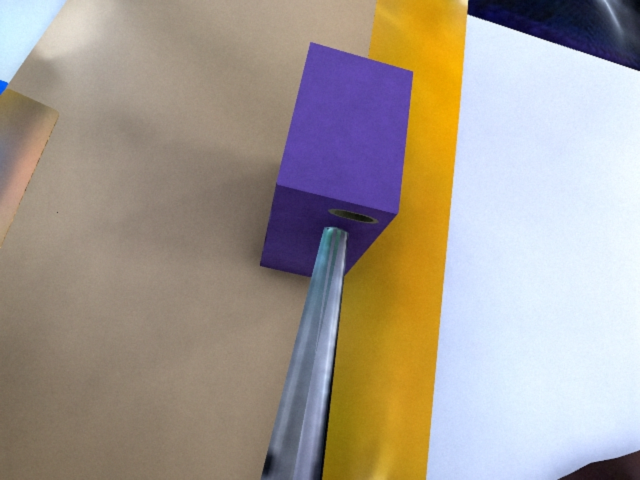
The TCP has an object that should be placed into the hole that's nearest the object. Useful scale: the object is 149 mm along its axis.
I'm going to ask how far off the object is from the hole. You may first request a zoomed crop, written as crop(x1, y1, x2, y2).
crop(240, 190, 400, 350)
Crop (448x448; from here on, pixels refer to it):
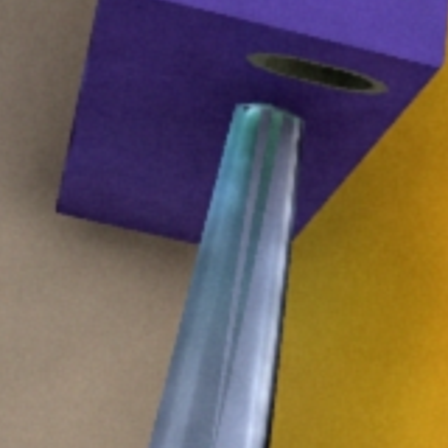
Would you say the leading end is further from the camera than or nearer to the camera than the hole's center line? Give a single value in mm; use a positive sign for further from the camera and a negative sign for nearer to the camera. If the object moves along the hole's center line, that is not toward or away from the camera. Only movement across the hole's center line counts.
6.2
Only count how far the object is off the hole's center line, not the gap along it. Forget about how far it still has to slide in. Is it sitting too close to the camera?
No
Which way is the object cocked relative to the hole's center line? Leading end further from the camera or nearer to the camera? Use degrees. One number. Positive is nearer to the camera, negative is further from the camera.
0
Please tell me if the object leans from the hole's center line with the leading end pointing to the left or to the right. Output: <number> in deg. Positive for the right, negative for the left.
1
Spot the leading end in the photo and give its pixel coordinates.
(271, 107)
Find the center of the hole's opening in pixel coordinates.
(317, 73)
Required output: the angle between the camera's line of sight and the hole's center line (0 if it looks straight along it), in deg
63 deg
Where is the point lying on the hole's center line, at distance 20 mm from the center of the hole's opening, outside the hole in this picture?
(290, 253)
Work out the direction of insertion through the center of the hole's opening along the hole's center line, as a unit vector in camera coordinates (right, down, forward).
[0.17, -0.90, 0.39]
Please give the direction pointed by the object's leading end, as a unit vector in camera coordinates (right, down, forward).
[0.18, -0.90, 0.40]
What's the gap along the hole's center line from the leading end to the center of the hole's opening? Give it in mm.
1.8 mm
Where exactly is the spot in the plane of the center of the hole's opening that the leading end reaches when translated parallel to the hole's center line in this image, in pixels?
(274, 92)
